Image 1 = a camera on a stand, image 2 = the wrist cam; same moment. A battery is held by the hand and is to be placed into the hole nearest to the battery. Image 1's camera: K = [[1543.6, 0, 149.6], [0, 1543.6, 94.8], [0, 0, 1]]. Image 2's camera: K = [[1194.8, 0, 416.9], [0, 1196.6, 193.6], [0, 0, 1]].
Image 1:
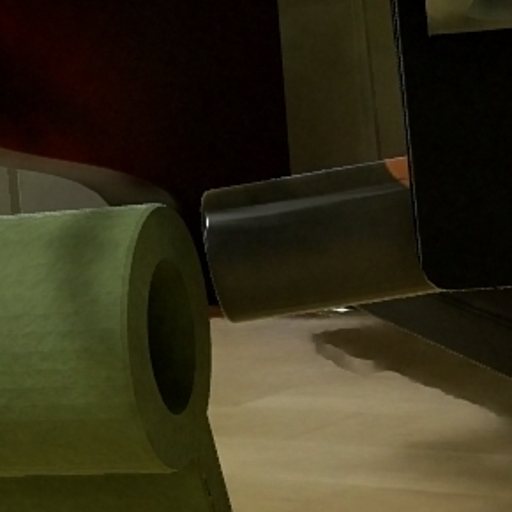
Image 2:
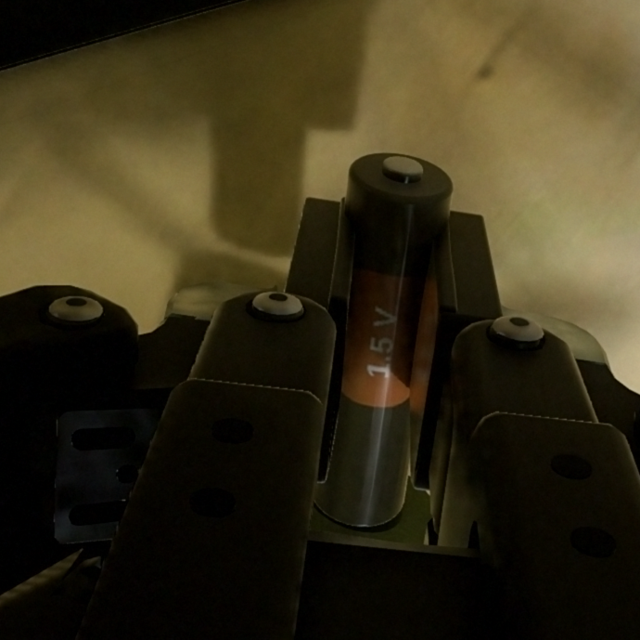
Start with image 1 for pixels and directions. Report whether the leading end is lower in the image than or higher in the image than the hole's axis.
higher
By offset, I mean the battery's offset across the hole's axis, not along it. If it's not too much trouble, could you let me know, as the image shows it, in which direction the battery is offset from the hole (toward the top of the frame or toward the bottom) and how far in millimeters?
Toward the top of the frame, 7.7 mm
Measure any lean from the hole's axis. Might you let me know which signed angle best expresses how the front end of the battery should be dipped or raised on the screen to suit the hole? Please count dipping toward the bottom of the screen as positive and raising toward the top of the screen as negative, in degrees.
-7°
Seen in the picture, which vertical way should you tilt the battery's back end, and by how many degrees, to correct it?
Down, 7°
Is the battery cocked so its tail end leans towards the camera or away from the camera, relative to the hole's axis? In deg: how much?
away, 8°
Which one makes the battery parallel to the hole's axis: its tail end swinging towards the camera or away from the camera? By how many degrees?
towards, 8°
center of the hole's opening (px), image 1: (172, 335)
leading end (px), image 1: (210, 259)
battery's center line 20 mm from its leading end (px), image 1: (399, 221)
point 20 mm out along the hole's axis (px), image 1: (359, 325)
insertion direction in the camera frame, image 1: [-0.94, 0.10, 0.32]
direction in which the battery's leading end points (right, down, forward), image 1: [-0.96, 0.21, 0.17]
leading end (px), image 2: (356, 497)
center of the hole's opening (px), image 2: (352, 497)
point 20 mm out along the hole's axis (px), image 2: (392, 380)
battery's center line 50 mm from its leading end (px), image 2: (412, 175)
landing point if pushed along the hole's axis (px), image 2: (346, 526)
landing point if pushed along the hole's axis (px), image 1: (167, 262)
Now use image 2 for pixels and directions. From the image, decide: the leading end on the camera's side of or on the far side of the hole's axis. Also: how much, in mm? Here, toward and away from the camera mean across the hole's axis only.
camera's side, 7.7 mm
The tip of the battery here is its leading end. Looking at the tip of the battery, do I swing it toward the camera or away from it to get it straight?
Toward
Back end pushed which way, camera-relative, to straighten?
Away from the camera.
